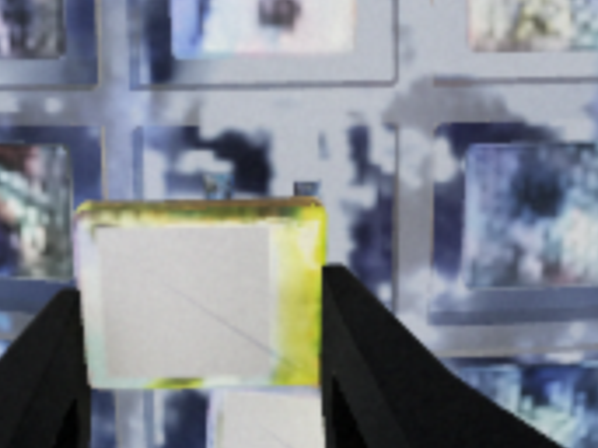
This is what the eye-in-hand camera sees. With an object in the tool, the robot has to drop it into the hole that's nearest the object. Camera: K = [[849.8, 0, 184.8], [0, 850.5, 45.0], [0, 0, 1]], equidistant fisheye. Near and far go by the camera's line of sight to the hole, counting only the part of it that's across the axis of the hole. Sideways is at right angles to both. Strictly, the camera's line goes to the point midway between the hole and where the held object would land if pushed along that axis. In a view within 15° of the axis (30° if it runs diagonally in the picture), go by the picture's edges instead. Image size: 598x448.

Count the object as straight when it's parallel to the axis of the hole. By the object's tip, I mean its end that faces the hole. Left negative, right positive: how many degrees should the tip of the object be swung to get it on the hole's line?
11°
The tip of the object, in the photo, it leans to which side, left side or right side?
left
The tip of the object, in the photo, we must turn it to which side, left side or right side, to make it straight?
right
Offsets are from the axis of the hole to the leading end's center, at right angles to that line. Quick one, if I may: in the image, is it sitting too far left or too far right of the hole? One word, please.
left
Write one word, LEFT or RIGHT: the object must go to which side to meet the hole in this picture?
RIGHT
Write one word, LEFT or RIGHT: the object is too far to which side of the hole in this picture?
LEFT
